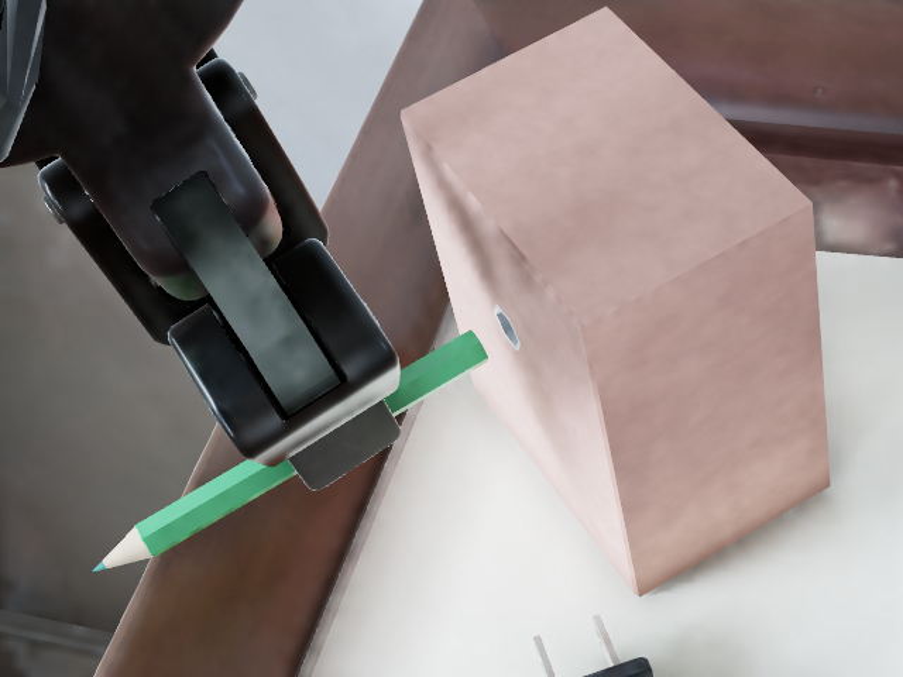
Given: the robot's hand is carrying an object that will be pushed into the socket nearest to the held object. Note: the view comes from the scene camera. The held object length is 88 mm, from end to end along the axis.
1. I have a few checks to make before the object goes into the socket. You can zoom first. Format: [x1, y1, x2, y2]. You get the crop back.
[330, 280, 520, 470]
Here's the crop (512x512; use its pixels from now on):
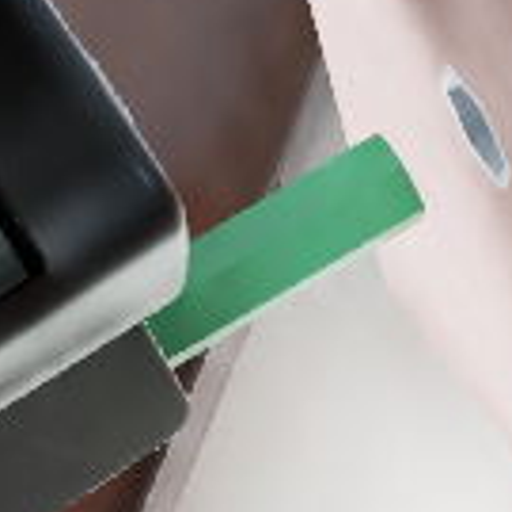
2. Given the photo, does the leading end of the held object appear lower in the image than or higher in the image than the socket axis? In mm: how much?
lower, 0.5 mm
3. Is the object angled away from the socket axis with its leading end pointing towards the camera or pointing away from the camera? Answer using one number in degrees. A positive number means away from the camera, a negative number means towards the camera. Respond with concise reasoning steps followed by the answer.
Leading end at [404, 174]
20 mm back along its center line: [172, 310]
If it were straight, that would be at [170, 300]
The difference has a component of 3.8 px away from the camera
At about 2.13 px/mm, that's 3.8 / 2.13 = 1.8 mm
Its tail end leans asin(1.8 / 20) = 5° that way, so its leading end points towards the camera
Answer: -5
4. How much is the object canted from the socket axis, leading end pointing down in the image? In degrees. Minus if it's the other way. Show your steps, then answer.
Leading end at [404, 174]
20 mm back along its center line: [172, 310]
If it were straight, that would be at [170, 300]
The difference has a component of 8.9 px down in the image
At about 13.61 px/mm, that's 8.9 / 13.61 = 0.7 mm
Its tail end leans asin(0.7 / 20) = 2° that way, so its leading end points up in the image
Answer: -2
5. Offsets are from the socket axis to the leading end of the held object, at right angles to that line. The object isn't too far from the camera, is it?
Yes, it is.
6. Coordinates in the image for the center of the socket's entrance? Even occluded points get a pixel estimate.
[475, 127]
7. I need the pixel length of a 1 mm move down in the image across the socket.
13.5
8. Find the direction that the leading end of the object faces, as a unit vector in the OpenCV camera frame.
[0.86, -0.50, 0.11]
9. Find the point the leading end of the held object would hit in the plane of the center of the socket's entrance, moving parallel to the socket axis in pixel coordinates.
[473, 136]
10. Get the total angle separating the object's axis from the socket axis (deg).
5°
